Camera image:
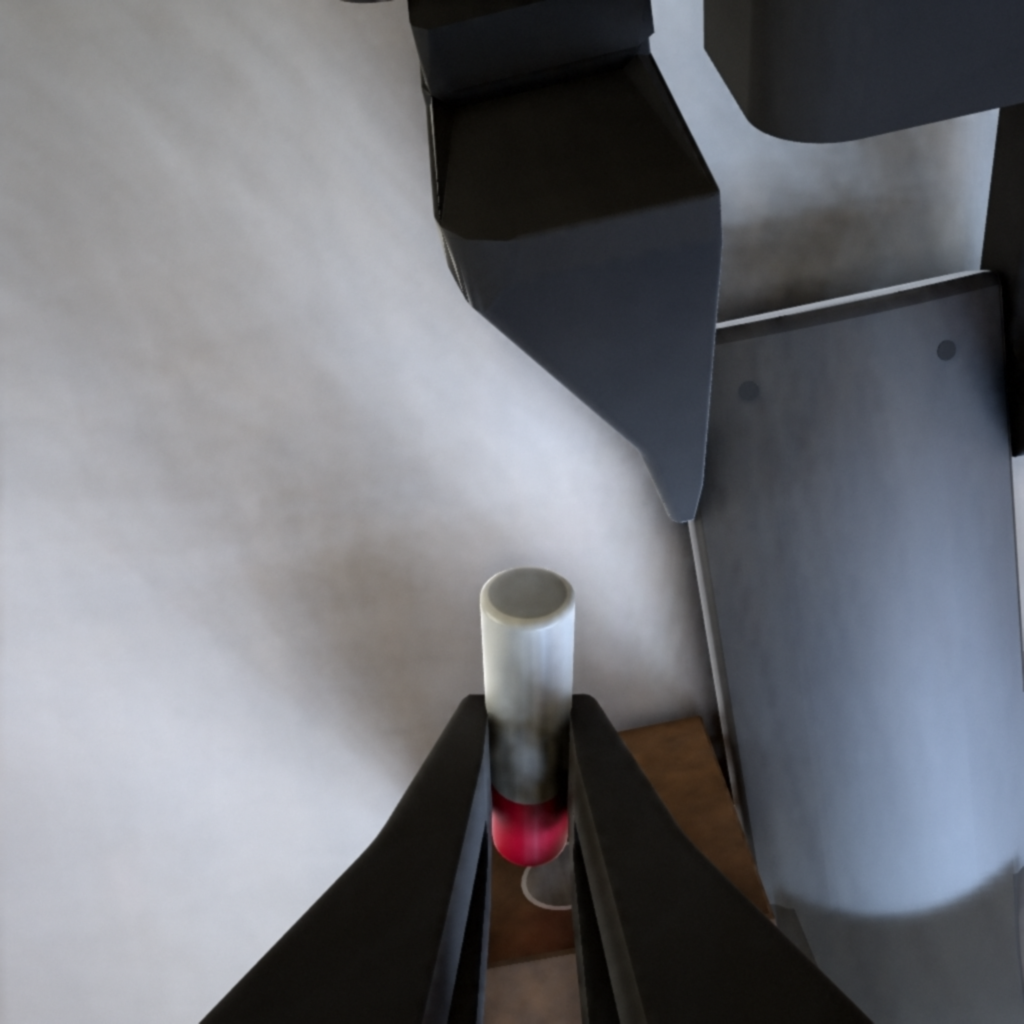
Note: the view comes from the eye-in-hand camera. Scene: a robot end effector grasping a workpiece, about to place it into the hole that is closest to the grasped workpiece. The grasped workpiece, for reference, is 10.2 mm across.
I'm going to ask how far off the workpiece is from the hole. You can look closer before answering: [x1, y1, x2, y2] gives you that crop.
[250, 550, 700, 1000]
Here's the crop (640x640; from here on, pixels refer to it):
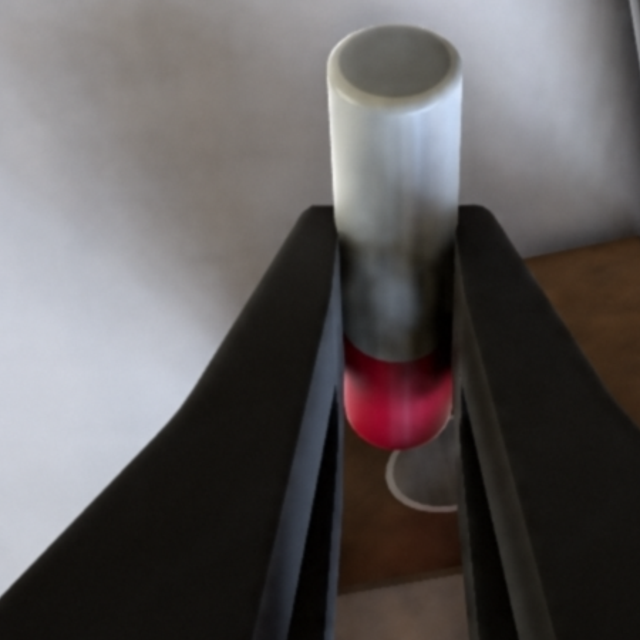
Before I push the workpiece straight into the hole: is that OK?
No. Tilt the workpiece's rear end 9° to the left and 23° away from the viewer, pivoting on its leading end. Shift the workpiece 4 mm to the right. Then slide it straight in.
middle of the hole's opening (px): (455, 459)
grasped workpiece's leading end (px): (398, 411)
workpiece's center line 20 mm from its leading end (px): (396, 273)
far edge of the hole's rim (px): (444, 421)
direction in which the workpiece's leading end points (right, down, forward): [0.02, 0.82, 0.56]
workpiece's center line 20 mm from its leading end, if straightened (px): (347, 227)
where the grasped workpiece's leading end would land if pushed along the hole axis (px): (414, 467)
